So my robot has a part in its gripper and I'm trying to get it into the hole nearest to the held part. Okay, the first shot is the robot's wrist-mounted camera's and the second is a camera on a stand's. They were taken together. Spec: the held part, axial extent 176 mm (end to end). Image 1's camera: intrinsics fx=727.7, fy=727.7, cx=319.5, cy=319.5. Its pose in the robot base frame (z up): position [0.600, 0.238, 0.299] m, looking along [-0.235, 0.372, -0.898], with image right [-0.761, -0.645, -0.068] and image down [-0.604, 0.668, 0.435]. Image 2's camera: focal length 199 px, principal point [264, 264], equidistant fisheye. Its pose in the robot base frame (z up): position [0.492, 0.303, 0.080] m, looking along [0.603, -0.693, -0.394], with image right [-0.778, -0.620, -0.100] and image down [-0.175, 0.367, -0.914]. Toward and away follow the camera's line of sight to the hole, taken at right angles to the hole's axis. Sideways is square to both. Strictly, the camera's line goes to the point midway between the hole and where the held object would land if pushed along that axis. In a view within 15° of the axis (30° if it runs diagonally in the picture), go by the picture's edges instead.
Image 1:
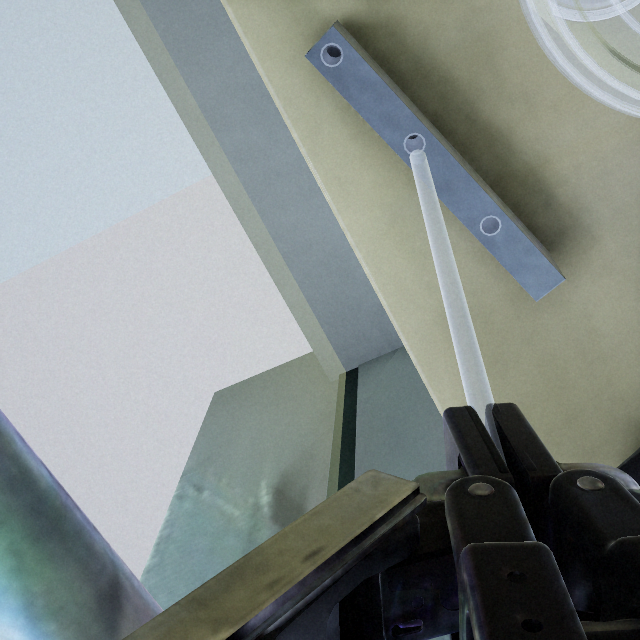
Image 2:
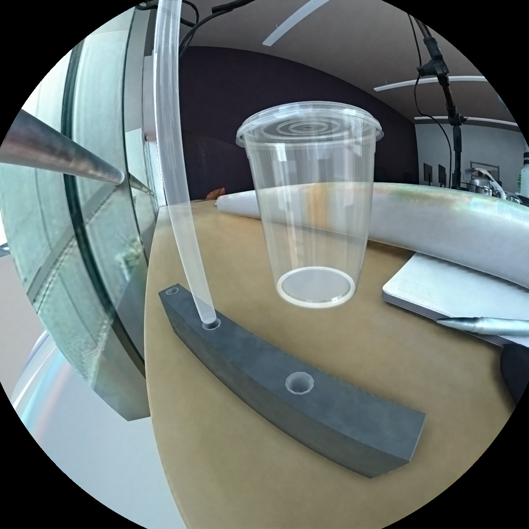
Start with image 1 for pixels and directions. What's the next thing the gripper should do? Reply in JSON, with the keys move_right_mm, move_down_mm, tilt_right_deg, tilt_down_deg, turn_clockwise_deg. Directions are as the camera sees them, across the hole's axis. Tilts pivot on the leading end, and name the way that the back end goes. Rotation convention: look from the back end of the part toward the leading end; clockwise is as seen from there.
{"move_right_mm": -1.0, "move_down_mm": -3.4, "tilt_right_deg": -4, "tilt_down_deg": -12, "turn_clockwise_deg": 0}
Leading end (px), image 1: [417, 157]
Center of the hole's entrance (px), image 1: [414, 144]
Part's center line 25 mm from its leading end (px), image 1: [426, 190]
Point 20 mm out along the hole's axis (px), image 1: [417, 156]
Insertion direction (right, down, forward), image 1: [0.07, -0.43, 0.90]
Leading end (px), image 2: [208, 317]
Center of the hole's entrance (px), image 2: [211, 323]
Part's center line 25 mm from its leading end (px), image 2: [192, 263]
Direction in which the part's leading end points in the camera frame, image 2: [0.02, 0.82, 0.58]
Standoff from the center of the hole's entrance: 5.8 mm
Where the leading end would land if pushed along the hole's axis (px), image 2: [212, 329]
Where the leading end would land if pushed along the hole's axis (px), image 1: [416, 153]

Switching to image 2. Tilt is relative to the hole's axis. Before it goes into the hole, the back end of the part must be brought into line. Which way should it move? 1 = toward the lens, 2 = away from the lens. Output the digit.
2

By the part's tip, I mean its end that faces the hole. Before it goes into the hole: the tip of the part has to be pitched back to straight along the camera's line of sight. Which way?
Toward the lens

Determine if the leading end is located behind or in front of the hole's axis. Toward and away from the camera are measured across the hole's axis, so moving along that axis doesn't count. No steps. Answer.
In front
